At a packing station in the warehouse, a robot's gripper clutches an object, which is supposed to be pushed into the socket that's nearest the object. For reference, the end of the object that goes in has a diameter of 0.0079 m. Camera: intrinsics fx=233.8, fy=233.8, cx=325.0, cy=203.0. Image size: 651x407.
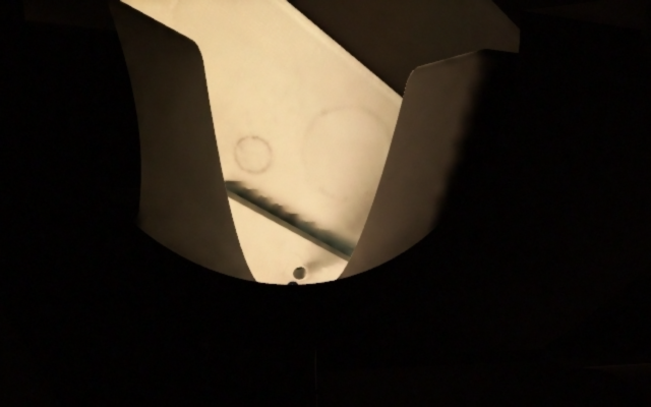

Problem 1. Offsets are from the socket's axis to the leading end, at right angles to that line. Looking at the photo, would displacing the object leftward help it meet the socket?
No

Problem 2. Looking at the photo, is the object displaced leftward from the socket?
Yes

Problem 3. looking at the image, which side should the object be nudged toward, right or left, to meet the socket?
right
